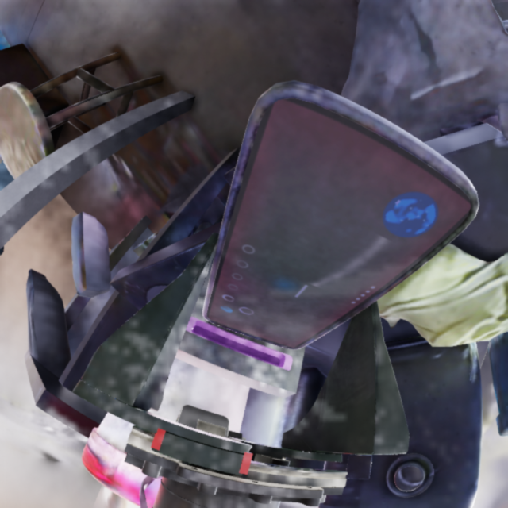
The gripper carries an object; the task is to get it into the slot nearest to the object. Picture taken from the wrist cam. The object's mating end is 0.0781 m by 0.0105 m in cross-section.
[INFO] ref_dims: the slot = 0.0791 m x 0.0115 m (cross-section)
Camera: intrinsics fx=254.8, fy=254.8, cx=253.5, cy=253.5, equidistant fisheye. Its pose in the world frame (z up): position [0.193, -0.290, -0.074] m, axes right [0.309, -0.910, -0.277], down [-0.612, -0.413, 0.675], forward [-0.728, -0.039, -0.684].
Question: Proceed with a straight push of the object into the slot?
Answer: No. Tilt the object's back end 3.3° right and 5.2° up in the image, pivoting on its leading end. Turn it 2.2° clockwise, as seen from its back end. Move the object 5.2 mm left and 7.2 mm down in the image. Then push it straight in.

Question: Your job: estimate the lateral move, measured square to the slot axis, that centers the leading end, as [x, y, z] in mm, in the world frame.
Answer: [0.0, 2.9, 8.4]

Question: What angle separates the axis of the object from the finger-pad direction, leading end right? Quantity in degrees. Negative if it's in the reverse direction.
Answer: -0.1

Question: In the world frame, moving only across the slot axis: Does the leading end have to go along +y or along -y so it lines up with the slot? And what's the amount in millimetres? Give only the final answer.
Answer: +y, 2.9 mm

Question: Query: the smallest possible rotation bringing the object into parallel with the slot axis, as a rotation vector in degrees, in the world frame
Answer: [0, 6, -2]
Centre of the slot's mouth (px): (239, 344)
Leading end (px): (251, 331)
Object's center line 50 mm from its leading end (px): (271, 307)
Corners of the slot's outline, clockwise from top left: (196, 319), (286, 355), (283, 367), (190, 331)
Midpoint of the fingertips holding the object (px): (291, 279)
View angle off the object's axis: 22.0°
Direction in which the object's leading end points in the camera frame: [-0.25, 0.55, 0.80]
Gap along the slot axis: 12.8 mm
